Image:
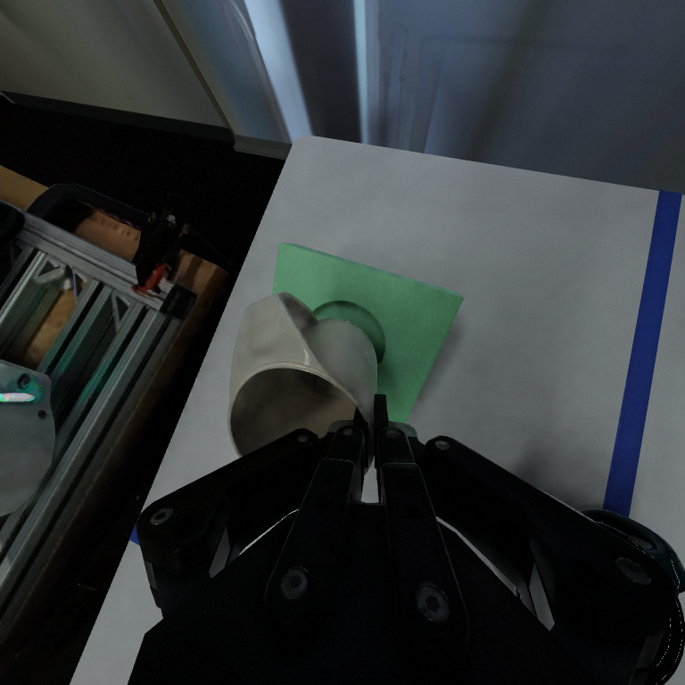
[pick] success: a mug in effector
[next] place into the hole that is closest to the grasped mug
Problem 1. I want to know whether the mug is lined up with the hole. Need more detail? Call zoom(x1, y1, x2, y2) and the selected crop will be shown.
zoom(230, 260, 470, 500)
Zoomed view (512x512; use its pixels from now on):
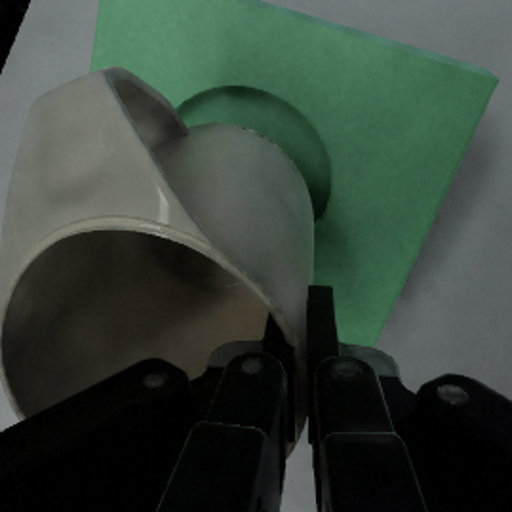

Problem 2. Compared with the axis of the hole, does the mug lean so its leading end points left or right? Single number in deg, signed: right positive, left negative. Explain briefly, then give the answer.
Leading end at [220, 210]
50 mm back along its center line: [191, 268]
If it were straight, that would be at [176, 268]
The difference has a component of 14.9 px right
At about 2.85 px/mm, that's 14.9 / 2.85 = 5.2 mm
Its rear end leans asin(5.2 / 50) = 6° that way, so its leading end points left
Final answer: -6

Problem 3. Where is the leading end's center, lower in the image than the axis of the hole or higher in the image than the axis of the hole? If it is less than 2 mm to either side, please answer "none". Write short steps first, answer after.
Leading end at [220, 210], hole at [238, 177]
Gap along the axis ≈ 21.3 mm
Pushed straight in, it lands at [233, 191]
Its miss has a component of 15.0 px toward the bottom of the picture
Scale that way ≈ 2.05 px/mm
Offset = 15.0 / 2.05 = 7.3 mm
Final answer: lower
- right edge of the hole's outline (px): [331, 185]
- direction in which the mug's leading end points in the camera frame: [0.15, -0.33, 0.93]
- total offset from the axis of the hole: 7.7 mm
